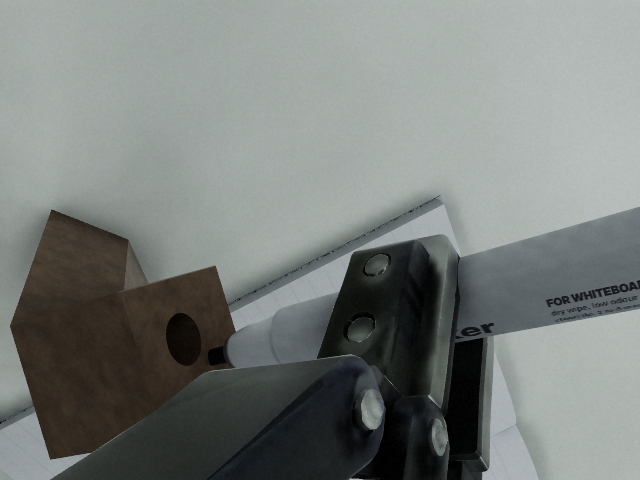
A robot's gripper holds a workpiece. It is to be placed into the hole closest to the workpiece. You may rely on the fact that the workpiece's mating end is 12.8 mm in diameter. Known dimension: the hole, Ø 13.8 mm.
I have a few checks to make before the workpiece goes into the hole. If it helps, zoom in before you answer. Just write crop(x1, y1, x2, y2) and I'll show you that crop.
crop(110, 190, 400, 480)
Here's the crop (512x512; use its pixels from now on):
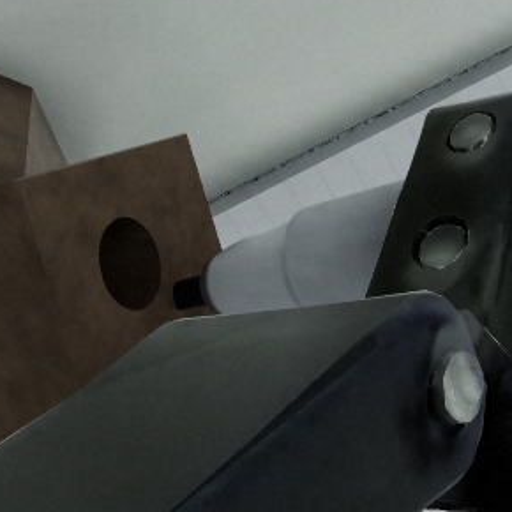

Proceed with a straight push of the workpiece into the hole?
No. Tilt the workpiece's rear end 6° farther from the camera, pivoting on its leading end. Shift the workpiece 6 mm up in the image and 8 mm closer to the camera. Then guide it straight in.
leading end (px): x=175, y=296
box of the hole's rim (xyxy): [98, 217, 161, 310]
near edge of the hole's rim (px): x=100, y=269
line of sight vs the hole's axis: 52°
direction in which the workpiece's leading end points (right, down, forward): [-0.84, 0.28, 0.48]
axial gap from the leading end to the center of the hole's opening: 1 mm
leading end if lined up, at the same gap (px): x=136, y=261
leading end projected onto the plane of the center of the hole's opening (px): x=170, y=297
